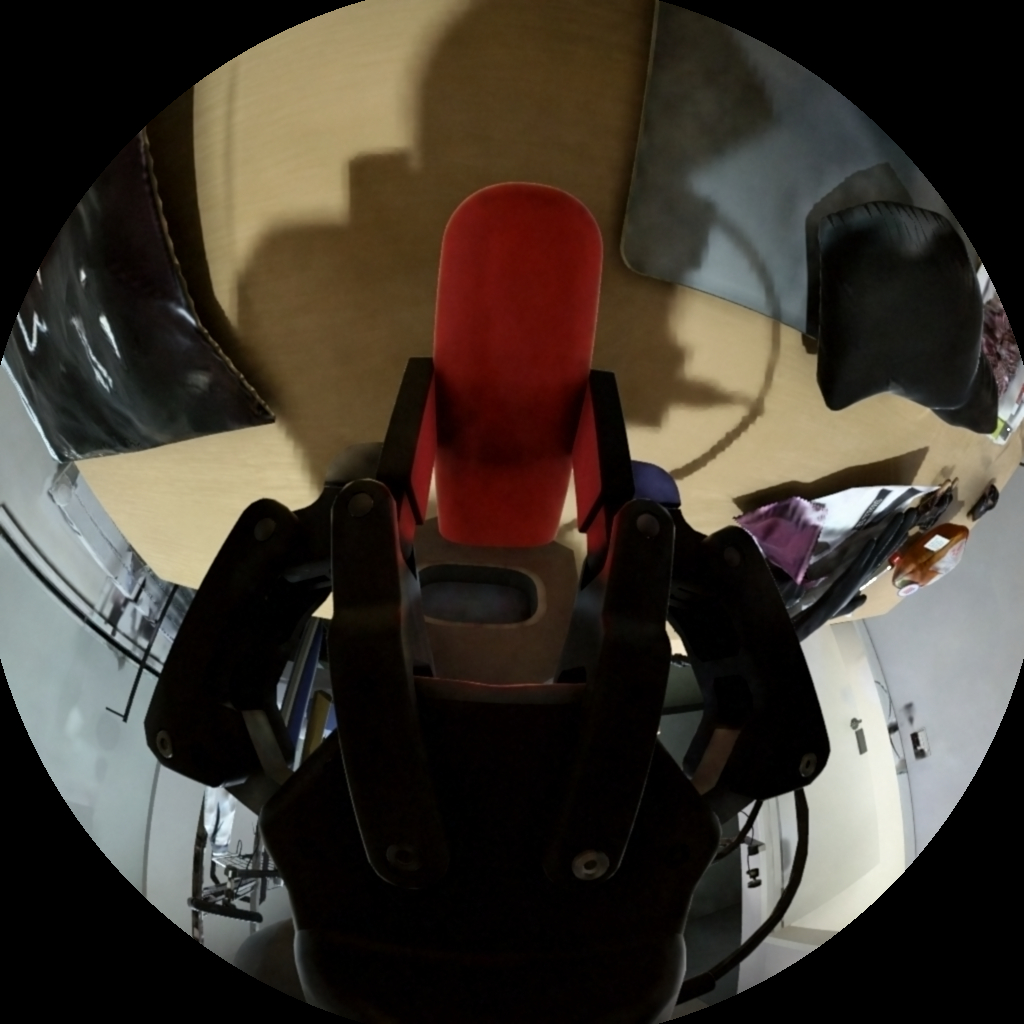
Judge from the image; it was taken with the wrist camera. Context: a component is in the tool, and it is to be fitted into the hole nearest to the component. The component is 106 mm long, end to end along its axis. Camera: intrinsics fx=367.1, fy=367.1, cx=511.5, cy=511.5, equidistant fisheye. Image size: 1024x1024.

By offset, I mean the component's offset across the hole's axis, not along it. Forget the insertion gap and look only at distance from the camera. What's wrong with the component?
Too far from the camera.
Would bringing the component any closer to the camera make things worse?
No
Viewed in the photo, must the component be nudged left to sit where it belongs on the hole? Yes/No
Yes
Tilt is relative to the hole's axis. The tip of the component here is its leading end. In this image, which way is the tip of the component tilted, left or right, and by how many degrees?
Right, 4.2 degrees
